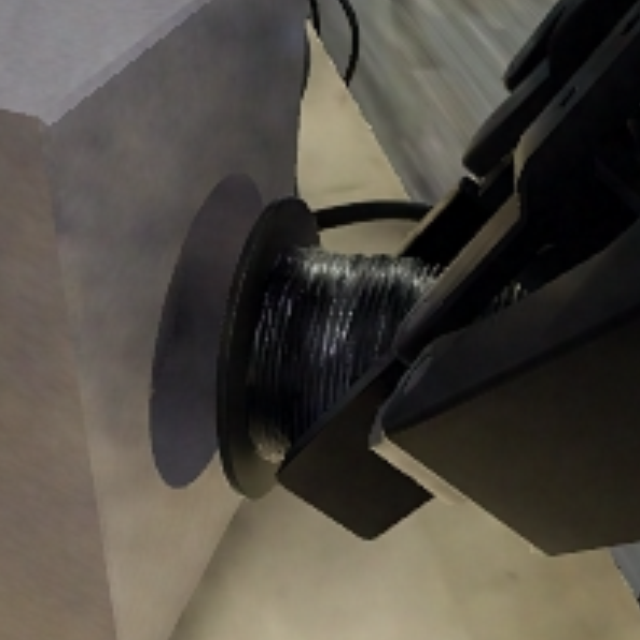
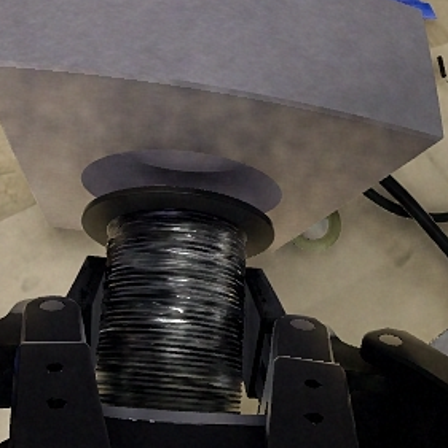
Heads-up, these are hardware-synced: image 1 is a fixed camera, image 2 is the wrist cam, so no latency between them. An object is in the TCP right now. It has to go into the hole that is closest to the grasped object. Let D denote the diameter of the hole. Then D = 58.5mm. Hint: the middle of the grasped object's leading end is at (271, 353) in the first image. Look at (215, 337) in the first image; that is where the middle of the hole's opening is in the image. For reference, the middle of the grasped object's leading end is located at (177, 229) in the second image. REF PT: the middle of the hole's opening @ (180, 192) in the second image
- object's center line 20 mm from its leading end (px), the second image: (172, 297)
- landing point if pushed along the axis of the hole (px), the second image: (181, 193)
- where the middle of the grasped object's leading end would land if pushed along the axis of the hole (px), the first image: (215, 339)
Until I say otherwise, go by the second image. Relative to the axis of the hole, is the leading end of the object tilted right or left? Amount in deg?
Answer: left, 0.5 degrees
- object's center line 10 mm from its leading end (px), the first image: (323, 361)
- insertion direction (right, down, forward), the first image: [-0.95, -0.27, 0.13]
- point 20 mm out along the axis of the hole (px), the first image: (317, 363)
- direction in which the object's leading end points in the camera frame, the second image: [0.06, -0.94, 0.34]
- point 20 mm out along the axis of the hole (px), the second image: (174, 259)
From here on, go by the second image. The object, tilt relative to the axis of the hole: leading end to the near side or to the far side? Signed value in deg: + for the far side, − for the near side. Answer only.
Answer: 6.3
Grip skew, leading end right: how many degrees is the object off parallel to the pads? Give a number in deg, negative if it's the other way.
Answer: 0.8
